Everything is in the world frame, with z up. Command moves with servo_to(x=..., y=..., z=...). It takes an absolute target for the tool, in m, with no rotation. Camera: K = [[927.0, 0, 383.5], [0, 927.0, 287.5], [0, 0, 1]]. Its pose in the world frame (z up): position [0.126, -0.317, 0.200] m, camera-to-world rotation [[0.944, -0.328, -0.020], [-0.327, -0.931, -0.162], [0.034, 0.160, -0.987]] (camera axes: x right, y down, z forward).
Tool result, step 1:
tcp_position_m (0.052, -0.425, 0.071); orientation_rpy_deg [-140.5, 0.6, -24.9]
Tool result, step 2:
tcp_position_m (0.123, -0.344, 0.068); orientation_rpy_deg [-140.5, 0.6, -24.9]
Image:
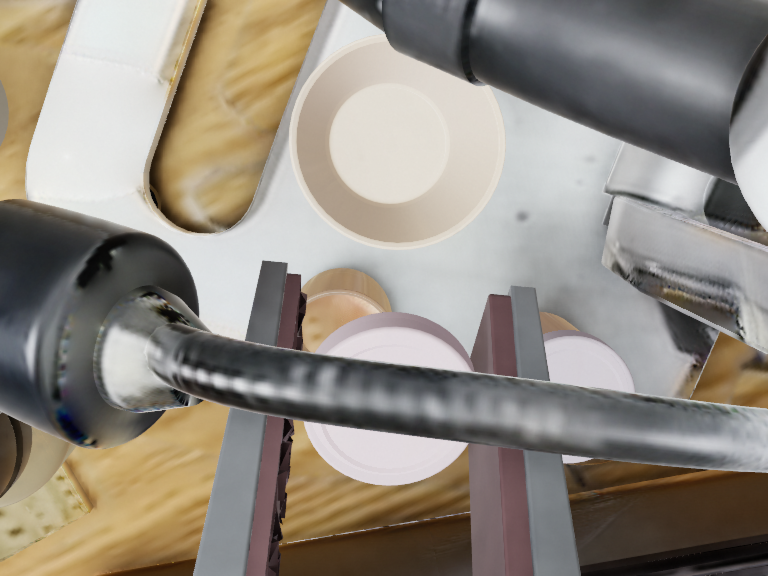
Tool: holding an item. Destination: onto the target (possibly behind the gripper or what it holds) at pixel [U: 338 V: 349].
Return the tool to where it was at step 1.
servo_to(x=0.052, y=-0.425, z=0.071)
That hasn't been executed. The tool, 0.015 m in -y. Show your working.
Now at (0.123, -0.344, 0.068)
Move by (0.000, -0.015, 0.000)
x: 0.123 + 0.000 = 0.123
y: -0.344 - 0.015 = -0.359
z: 0.068 + 0.000 = 0.068
=> servo_to(x=0.123, y=-0.359, z=0.068)
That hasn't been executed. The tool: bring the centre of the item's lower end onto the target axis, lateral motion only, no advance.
servo_to(x=0.115, y=-0.344, z=0.068)
